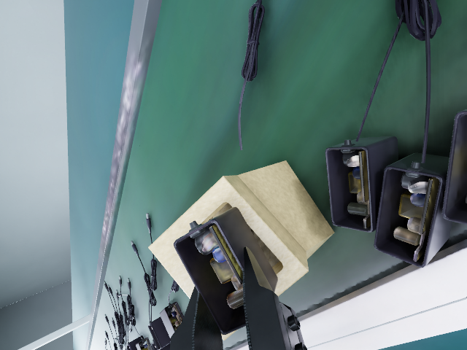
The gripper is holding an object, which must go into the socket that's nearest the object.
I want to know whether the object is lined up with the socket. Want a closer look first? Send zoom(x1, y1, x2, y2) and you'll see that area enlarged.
zoom(160, 170, 330, 340)
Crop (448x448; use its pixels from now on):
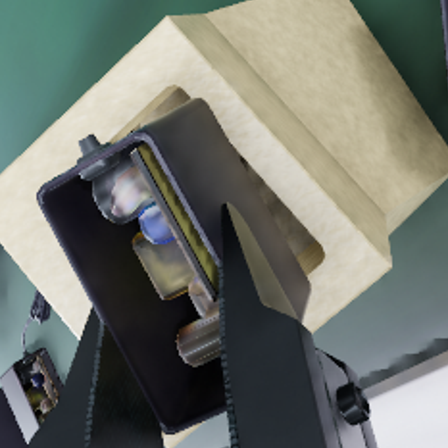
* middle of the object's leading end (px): (210, 216)
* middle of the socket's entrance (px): (205, 206)
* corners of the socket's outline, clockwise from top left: (88, 159), (174, 79), (330, 256), (236, 335)
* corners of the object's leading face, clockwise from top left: (110, 145), (203, 92), (317, 290), (216, 338)
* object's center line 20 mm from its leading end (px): (185, 245)
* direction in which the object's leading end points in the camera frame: [0.27, -0.04, 0.96]
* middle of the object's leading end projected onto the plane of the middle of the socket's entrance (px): (211, 214)
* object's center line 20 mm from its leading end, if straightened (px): (191, 243)
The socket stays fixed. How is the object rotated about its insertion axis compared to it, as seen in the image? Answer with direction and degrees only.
clockwise 12 degrees
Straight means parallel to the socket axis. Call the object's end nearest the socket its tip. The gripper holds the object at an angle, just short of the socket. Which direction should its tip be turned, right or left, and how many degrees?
Left, 3 degrees
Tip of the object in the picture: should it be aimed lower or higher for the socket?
lower
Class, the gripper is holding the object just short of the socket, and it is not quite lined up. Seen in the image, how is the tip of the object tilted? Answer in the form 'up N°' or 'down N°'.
up 2°
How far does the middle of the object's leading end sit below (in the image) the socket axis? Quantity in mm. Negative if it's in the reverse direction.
+1.8
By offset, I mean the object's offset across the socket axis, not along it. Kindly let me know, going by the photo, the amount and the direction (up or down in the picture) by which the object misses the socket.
Down, 1.8 mm
